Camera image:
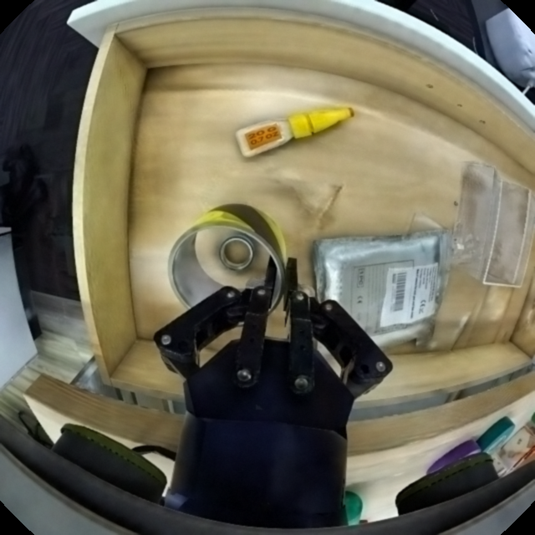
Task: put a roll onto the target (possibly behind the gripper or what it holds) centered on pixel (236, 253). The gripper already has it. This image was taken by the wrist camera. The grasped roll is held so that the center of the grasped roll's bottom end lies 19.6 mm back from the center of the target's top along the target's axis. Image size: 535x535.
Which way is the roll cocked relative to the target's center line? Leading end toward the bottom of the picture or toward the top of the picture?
Up

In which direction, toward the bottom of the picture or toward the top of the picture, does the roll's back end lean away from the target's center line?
Down

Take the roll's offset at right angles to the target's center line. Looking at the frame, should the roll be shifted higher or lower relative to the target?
Lower

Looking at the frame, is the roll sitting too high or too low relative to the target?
Too high

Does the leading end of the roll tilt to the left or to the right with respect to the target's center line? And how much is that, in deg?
Right, 6 degrees
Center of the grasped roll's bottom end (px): [236, 251]
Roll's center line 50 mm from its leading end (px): [224, 279]
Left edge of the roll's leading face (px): [191, 250]
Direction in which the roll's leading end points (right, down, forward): [0.07, -0.46, 0.89]
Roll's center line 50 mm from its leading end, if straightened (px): [230, 266]
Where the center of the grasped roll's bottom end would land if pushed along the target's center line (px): [238, 246]
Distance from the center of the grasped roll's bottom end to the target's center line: 7 mm
